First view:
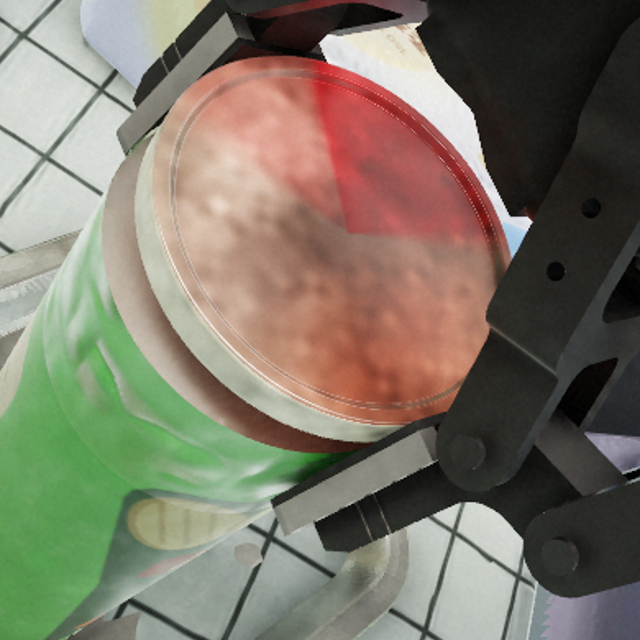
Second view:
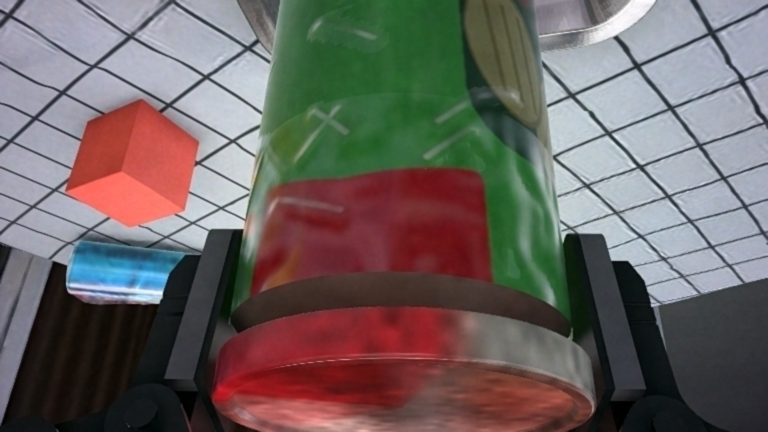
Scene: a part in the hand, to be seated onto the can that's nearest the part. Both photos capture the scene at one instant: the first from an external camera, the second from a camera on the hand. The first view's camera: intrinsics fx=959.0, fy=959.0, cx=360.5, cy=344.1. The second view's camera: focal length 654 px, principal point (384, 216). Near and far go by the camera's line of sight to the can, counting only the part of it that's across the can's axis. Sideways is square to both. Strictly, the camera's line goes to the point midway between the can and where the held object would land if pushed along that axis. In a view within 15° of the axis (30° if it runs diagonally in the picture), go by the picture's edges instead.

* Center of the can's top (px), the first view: (288, 273)
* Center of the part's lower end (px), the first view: (330, 250)
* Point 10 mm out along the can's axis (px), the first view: (316, 245)
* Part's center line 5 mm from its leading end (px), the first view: (345, 236)
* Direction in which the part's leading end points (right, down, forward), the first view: [-0.51, 0.40, 0.76]
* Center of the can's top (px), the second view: (399, 335)
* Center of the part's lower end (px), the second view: (402, 374)
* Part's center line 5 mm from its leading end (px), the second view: (402, 401)
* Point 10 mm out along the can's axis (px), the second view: (398, 385)
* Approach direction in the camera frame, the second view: [0.03, -0.87, 0.50]
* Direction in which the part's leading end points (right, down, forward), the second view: [0.03, -0.87, 0.50]
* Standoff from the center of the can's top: 9 mm
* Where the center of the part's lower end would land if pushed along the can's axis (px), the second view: (403, 329)
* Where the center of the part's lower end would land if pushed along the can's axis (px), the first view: (306, 274)
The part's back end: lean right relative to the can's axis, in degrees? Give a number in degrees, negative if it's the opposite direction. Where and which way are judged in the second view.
0
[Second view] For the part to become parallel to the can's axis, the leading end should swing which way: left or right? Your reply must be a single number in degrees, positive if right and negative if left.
0
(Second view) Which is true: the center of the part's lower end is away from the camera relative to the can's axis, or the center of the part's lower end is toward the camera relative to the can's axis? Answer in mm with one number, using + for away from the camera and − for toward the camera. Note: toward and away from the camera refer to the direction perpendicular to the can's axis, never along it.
-3
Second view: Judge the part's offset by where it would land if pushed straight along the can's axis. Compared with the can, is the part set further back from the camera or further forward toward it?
Further forward
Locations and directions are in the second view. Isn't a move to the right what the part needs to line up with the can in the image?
No
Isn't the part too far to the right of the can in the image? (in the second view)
Yes
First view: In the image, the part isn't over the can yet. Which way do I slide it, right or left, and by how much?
Left, 2 mm
